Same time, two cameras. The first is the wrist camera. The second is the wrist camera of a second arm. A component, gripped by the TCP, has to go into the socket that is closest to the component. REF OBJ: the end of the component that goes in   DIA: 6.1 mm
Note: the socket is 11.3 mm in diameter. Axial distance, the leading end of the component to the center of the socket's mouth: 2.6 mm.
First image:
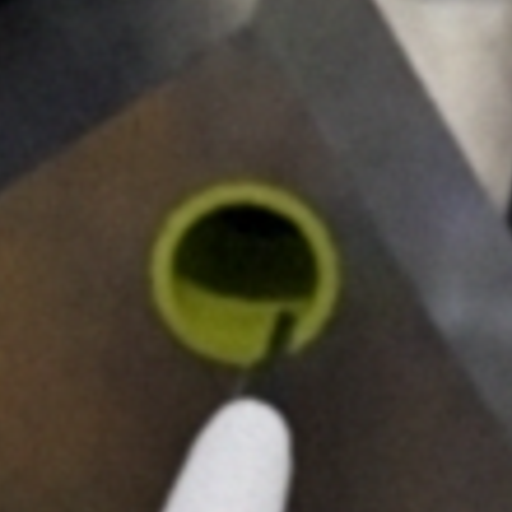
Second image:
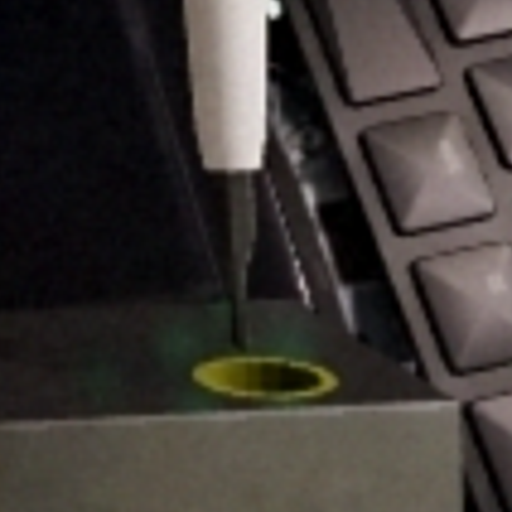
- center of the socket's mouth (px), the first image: [244, 276]
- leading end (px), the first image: [289, 309]
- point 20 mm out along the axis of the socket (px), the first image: [217, 394]
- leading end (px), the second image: [241, 359]
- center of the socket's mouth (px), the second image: [263, 377]
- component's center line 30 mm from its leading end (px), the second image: [227, 59]
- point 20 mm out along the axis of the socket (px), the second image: [259, 182]
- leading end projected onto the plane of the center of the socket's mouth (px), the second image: [241, 385]
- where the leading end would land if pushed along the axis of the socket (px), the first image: [292, 295]

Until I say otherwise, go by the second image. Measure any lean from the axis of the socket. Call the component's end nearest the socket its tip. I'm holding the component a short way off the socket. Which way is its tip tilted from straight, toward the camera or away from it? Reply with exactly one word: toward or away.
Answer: toward

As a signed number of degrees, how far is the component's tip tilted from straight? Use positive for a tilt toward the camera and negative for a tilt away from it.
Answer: +4°

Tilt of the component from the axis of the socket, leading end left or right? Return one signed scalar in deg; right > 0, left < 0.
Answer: 1

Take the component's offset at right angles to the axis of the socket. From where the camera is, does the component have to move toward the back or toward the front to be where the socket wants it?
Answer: back

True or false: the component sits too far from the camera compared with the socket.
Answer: False

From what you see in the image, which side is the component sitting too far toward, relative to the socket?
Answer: The left

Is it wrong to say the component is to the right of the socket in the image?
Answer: Yes

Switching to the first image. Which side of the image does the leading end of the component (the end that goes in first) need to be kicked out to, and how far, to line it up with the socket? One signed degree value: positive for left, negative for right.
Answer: 3°
